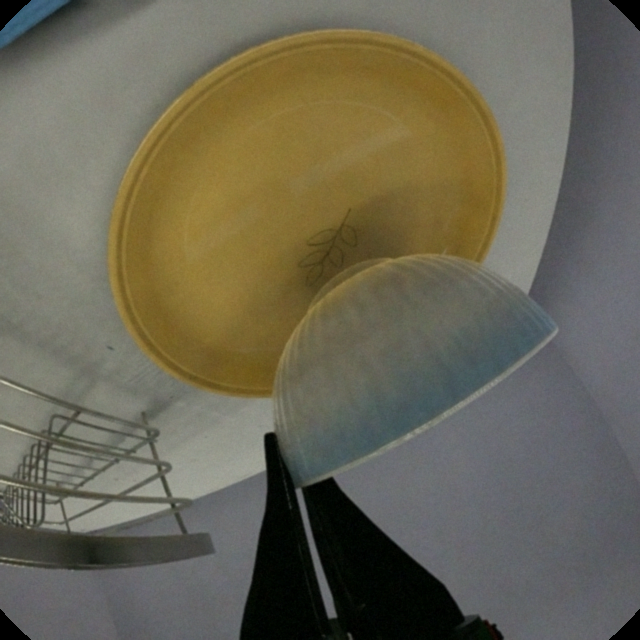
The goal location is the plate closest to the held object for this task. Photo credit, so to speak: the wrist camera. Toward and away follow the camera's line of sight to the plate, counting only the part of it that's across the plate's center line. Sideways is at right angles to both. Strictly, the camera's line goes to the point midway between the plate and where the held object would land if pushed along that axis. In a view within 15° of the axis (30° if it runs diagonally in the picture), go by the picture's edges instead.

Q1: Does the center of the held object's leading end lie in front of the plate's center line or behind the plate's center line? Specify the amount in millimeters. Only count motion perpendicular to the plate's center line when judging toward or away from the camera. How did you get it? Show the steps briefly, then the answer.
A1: Leading end at (356, 295), plate at (350, 275)
Gap along the axis ≈ 4.8 mm
Pushed straight in, it lands at (351, 288)
Its miss has a component of 10.8 px away from the viewer
Scale that way ≈ 1.41 px/mm
Offset = 10.8 / 1.41 = 7.7 mm
=> behind, 7.7 mm

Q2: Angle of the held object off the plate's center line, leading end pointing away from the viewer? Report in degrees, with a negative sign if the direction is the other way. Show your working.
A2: If it were straight, the held object would be seen about 53° from end-on
It's seen about 63° from end-on
Its rear end leans 63 - 53 = 10° away from the viewer, so its leading end points toward the viewer
=> -10

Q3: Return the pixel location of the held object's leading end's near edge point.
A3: (338, 272)

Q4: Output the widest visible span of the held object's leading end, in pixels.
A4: 109 px

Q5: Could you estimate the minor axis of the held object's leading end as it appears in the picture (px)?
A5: 50 px

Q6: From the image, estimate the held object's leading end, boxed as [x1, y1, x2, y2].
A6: [305, 256, 402, 327]

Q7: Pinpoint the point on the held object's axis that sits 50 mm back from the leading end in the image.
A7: (414, 391)

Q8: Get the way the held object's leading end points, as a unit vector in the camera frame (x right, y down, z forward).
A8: [-0.42, -0.79, 0.44]

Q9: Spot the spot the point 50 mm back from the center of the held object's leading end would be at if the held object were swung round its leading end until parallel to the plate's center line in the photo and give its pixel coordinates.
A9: (416, 385)
